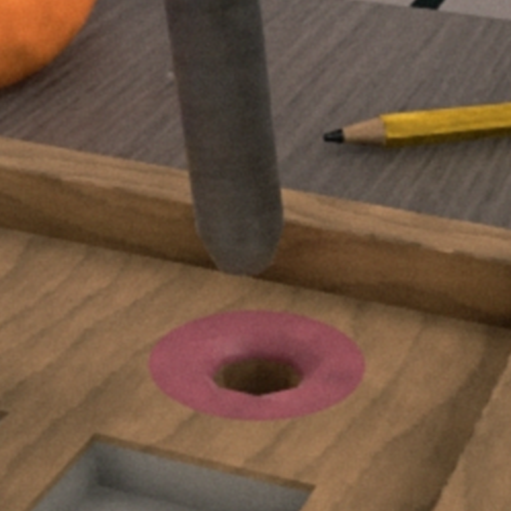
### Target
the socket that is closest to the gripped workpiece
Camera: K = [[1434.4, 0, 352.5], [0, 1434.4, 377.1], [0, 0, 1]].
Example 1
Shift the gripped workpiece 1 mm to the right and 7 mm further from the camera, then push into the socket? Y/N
No. Tilt the gripped workpiece's tail end 7° to the right, pivoting on its bottom. Then make that move, and slide it straight in.
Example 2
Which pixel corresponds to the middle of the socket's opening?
(257, 361)
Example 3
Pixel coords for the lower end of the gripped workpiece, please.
(245, 265)
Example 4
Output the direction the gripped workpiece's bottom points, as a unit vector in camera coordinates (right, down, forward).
[0.07, 0.84, 0.54]
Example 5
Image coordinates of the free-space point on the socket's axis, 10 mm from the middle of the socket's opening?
(258, 274)
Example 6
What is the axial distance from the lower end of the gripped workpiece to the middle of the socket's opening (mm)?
15
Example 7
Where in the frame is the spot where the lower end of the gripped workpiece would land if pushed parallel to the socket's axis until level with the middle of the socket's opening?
(244, 399)
